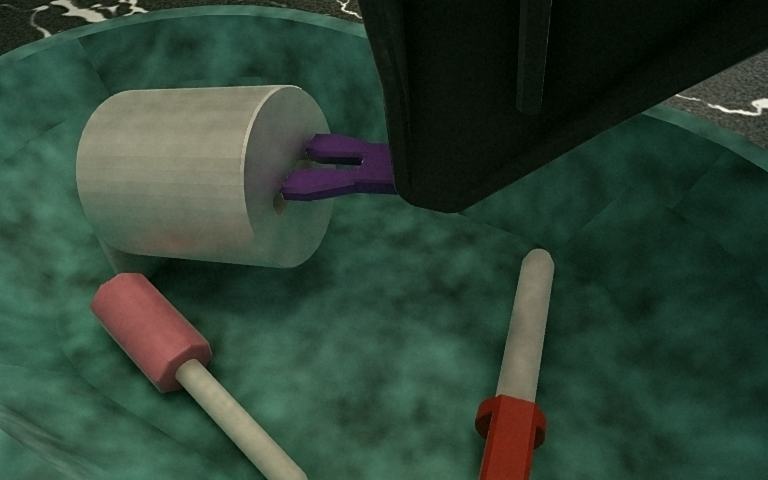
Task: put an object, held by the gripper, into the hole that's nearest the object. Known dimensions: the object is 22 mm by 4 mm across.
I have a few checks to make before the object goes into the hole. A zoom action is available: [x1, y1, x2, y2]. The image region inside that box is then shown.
[220, 60, 410, 250]
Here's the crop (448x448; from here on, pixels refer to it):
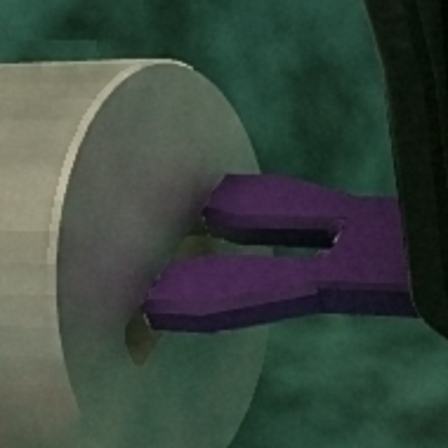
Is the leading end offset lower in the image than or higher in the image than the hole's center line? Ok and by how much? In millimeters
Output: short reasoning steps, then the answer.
Leading end at x=185, y=249, hole at x=179, y=278
Gap along the axis ≈ 0.5 mm
Pushed straight in, it lands at x=180, y=249
Its miss has a component of 29.5 px up in the image
Scale that way ≈ 10.1 px/mm
Offset = 29.5 / 10.1 = 2.9 mm
So: higher, 2.9 mm
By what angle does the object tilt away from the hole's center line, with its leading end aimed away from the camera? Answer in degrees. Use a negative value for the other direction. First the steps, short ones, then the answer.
Leading end at x=185, y=249
20 mm back along its center line: x=372, y=254
If it were straight, that would be at x=370, y=253
The difference has a component of 1.6 px away from the camera
At about 4.1 px/mm, that's 1.6 / 4.1 = 0.4 mm
Its back end leans asin(0.4 / 20) = 1° that way, so its leading end points toward the camera
So: -1
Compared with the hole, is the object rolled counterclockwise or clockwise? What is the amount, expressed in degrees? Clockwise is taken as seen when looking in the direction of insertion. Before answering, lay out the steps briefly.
Across its leading end, its midline runs from x=179, y=233 to x=191, y=265
Matched to the hole, that would run from x=179, y=232 to x=191, y=265
So it's rolled about 1° counterclockwise
So: counterclockwise, 1°
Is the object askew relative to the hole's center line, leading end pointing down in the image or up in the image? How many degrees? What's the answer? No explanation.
0°
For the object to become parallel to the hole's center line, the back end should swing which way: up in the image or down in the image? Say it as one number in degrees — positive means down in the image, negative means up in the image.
0
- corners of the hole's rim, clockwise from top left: x=216, y=191, x=230, y=230, x=137, y=373, x=120, y=333
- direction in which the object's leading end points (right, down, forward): [-0.93, -0.07, 0.35]
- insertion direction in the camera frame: [-0.93, -0.06, 0.37]
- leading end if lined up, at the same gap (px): x=183, y=278
